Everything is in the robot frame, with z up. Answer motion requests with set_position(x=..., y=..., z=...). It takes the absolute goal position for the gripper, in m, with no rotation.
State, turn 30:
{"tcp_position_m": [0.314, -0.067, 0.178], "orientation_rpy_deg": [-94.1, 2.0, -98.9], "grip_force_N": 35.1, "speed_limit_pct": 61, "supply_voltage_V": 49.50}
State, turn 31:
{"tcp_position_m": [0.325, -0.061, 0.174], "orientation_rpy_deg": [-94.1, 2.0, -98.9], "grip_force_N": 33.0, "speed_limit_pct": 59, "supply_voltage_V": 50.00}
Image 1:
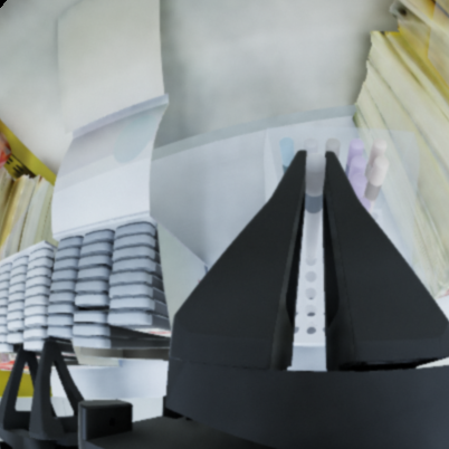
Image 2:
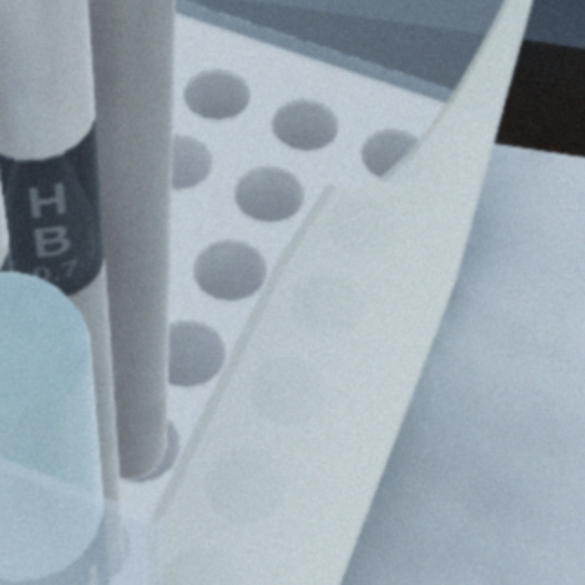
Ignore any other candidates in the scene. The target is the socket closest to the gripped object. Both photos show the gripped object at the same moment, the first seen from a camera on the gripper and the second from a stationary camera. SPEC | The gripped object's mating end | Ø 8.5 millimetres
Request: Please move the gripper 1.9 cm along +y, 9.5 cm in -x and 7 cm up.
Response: set_position(x=0.230, y=-0.042, z=0.244)
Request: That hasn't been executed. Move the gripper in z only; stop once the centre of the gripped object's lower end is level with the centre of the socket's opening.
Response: set_position(x=0.325, y=-0.061, z=0.171)
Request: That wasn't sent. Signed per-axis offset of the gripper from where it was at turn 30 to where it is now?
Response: [0.011, 0.006, -0.004]
